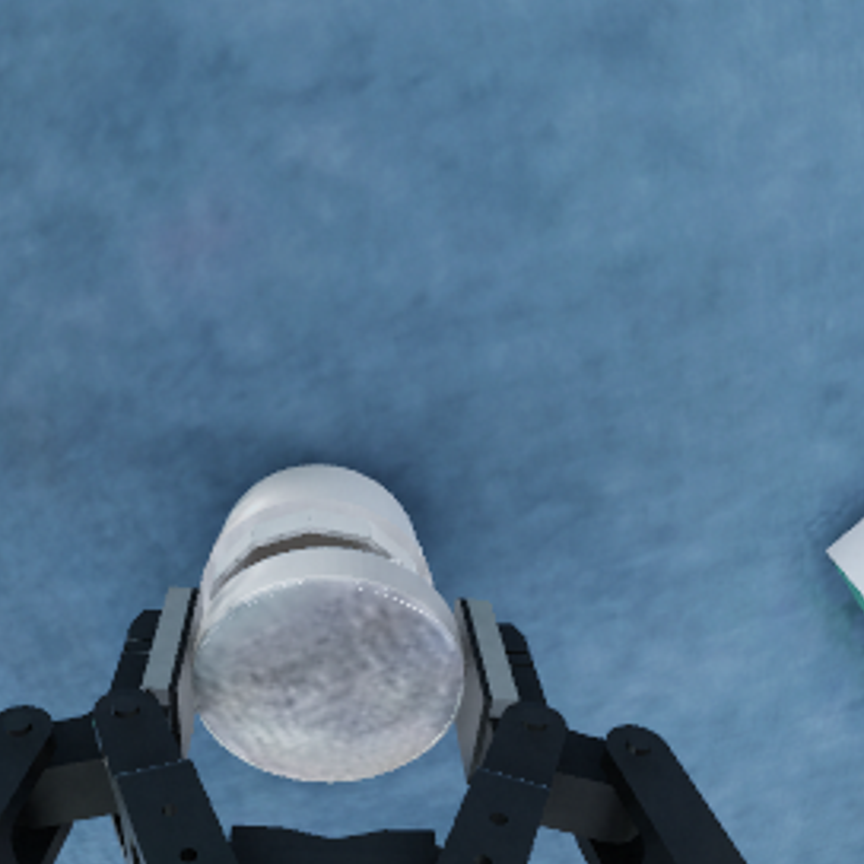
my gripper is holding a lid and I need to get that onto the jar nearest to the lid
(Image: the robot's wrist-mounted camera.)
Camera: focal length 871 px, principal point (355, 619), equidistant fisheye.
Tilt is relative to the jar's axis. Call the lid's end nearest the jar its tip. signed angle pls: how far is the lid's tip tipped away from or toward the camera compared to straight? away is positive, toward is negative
-4.1°
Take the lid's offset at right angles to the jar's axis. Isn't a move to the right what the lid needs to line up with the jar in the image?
No
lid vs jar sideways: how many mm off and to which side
2.7 mm, right
